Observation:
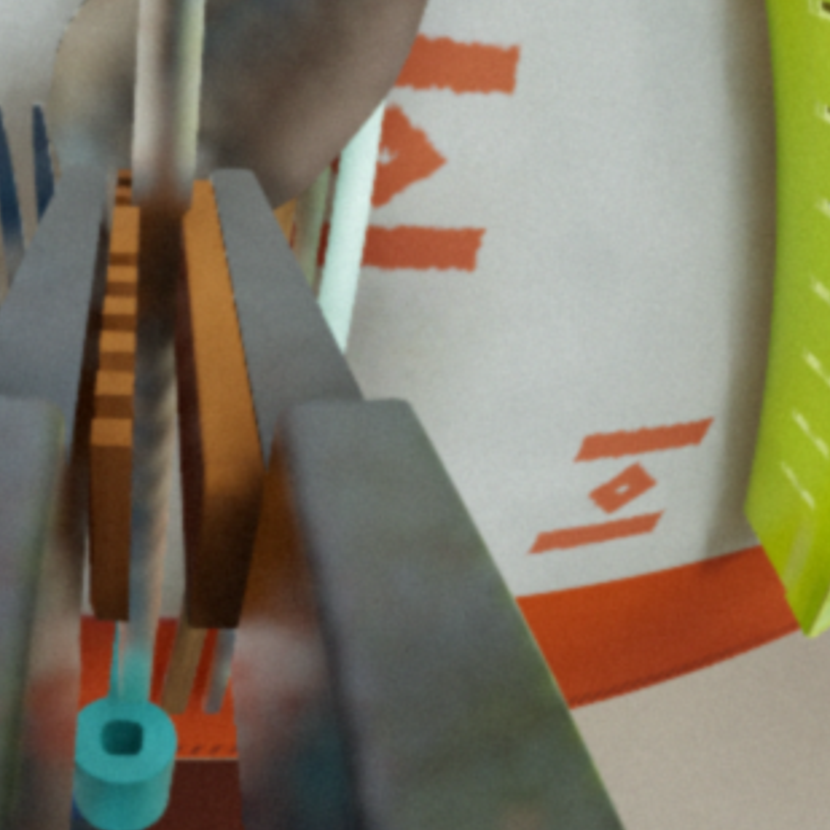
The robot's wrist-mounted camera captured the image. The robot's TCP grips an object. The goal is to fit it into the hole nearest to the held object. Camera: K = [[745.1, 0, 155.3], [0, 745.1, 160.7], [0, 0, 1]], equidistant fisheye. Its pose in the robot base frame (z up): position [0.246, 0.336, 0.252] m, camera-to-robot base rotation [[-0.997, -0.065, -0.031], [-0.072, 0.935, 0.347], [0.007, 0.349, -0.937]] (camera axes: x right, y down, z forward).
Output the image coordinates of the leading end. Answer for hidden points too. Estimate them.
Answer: (134, 691)
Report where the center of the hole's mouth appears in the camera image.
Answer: (122, 737)
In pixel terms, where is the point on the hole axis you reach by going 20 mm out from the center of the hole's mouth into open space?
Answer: (123, 685)
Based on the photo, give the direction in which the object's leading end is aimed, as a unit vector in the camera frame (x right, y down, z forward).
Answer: [-0.05, 0.90, 0.42]
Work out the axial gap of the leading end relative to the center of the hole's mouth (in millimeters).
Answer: 5.4
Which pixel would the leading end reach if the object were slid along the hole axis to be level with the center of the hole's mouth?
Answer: (133, 705)
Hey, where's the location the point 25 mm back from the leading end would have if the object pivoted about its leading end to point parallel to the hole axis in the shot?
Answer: (137, 614)
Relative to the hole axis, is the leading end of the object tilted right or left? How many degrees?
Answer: 0°
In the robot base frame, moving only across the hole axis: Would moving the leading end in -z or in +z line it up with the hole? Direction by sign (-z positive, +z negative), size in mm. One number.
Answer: -6.8
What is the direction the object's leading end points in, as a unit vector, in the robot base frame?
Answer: [-0.03, 1.00, -0.08]
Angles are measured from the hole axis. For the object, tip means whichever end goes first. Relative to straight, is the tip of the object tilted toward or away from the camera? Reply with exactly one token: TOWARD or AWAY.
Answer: AWAY
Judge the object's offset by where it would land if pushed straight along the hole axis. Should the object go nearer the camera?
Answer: Yes
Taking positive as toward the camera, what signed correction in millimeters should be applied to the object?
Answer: +6.8 mm
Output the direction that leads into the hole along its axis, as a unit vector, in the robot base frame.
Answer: [-0.03, 1.00, 0.00]
